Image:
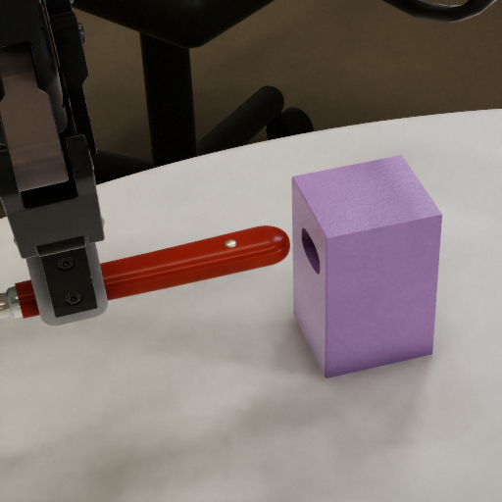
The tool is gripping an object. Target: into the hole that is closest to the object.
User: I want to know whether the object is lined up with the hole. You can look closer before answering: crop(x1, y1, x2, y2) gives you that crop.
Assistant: crop(100, 110, 360, 370)
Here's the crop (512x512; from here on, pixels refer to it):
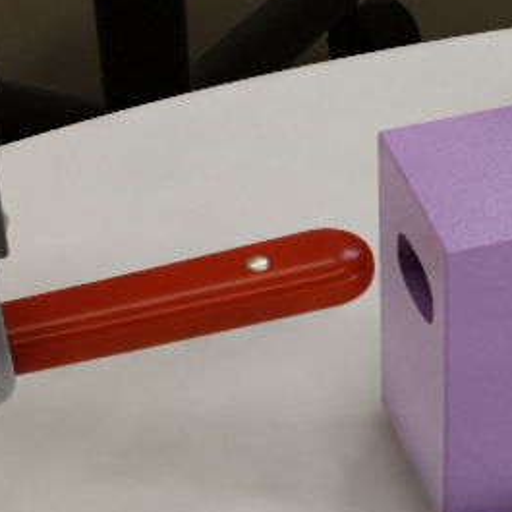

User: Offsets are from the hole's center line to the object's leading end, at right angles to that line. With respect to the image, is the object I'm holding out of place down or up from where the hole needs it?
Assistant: up

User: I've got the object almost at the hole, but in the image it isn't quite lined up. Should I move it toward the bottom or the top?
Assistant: bottom

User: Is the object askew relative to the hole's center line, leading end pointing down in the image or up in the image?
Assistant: Up

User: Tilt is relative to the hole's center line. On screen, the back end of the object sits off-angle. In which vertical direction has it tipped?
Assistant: Down

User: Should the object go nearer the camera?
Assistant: No

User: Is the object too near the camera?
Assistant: Yes

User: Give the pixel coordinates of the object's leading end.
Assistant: (372, 256)

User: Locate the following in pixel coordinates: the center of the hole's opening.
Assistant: (415, 277)

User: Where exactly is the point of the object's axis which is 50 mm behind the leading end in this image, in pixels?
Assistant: (88, 328)

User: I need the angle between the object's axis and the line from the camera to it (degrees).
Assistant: 79°

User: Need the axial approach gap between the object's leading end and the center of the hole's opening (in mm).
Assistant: 7.1 mm

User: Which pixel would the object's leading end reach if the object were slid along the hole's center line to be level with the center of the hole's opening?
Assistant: (411, 247)

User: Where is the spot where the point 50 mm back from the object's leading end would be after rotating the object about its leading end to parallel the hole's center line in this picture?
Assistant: (86, 315)
